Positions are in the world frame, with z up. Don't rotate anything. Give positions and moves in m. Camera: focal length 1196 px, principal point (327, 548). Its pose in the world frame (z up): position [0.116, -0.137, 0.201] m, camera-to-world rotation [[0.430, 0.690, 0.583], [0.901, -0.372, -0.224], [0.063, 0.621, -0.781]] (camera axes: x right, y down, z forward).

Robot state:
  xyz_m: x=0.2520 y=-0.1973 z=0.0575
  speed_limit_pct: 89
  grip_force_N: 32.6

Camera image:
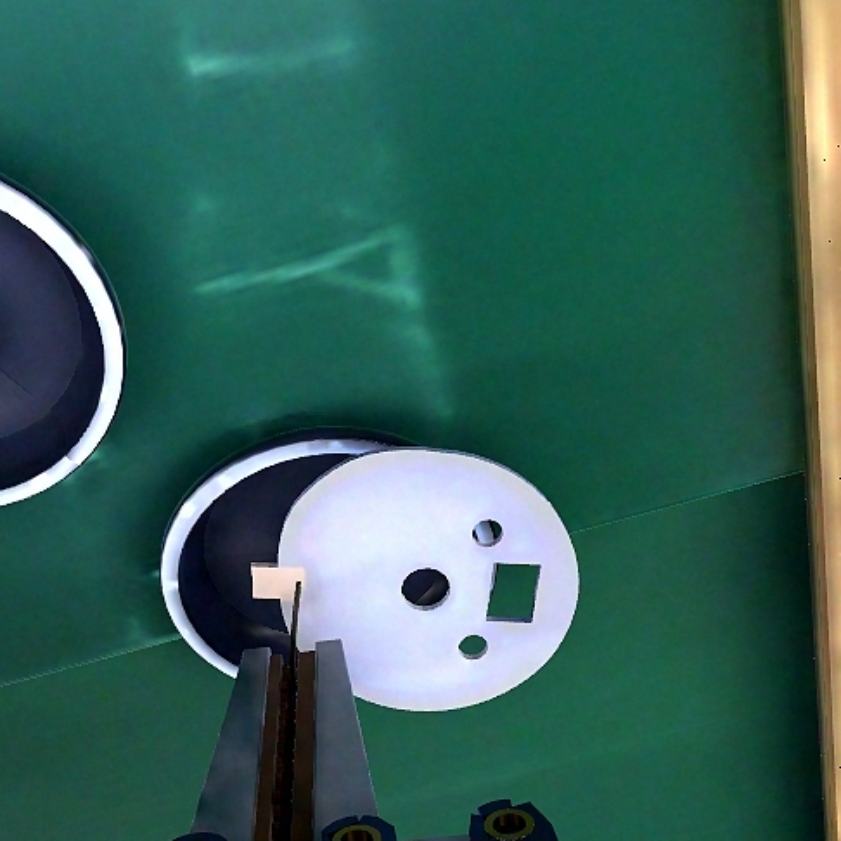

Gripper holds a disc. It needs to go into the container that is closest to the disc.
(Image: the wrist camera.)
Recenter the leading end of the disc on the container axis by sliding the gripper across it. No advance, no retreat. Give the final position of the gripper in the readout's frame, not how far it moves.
x=0.2552 y=-0.2145 z=0.0575
